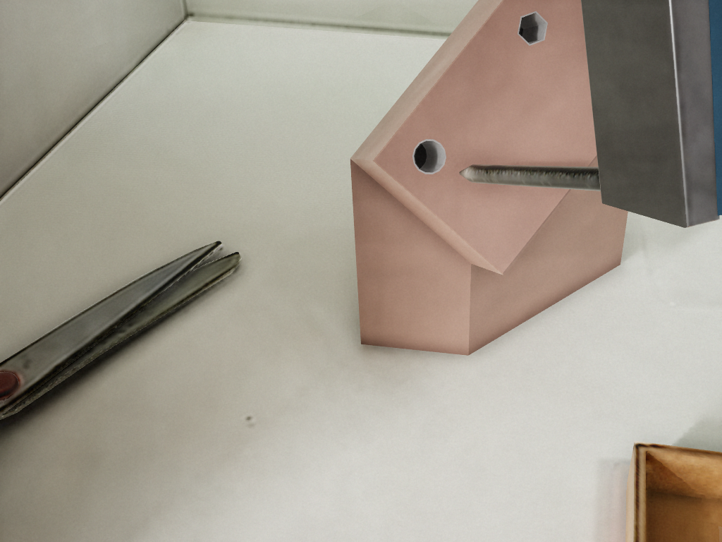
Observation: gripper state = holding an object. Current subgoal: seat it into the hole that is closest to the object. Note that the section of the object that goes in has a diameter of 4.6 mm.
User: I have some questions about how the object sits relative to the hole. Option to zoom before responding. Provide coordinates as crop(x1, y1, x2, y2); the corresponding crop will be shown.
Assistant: crop(380, 80, 530, 230)
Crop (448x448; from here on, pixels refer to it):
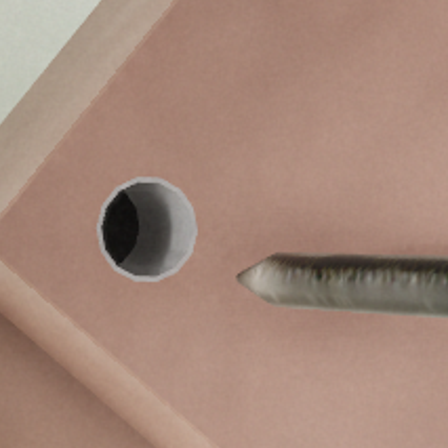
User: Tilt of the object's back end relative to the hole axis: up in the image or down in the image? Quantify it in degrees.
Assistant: 1 deg up
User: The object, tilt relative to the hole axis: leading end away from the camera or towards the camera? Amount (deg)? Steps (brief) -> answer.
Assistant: Leading end at (241, 277)
30 mm back along its center line: (399, 285)
If it were straight, that would be at (380, 293)
The difference has a component of 18.8 px away from the camera
At about 12.45 px/mm, that's 18.8 / 12.45 = 1.5 mm
Its back end leans asin(1.5 / 30) = 3° that way, so its leading end points towards the camera
So: 3 deg towards
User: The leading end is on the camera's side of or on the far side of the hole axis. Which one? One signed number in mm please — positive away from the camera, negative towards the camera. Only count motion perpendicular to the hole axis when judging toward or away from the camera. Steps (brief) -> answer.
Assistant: Leading end at (241, 277), hole at (147, 229)
Gap along the axis ≈ 2.5 mm
Pushed straight in, it lands at (231, 276)
Its miss has a component of 88.6 px away from the camera
Scale that way ≈ 11.17 px/mm
Offset = 88.6 / 11.17 = 7.9 mm
So: 7.9
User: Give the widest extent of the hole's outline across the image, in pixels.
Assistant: 95
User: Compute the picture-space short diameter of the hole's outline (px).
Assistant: 89
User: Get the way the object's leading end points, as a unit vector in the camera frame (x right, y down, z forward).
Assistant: [-0.30, -0.11, 0.95]
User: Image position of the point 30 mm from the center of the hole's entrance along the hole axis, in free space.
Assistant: (273, 238)
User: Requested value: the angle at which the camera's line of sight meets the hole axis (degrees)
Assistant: 18
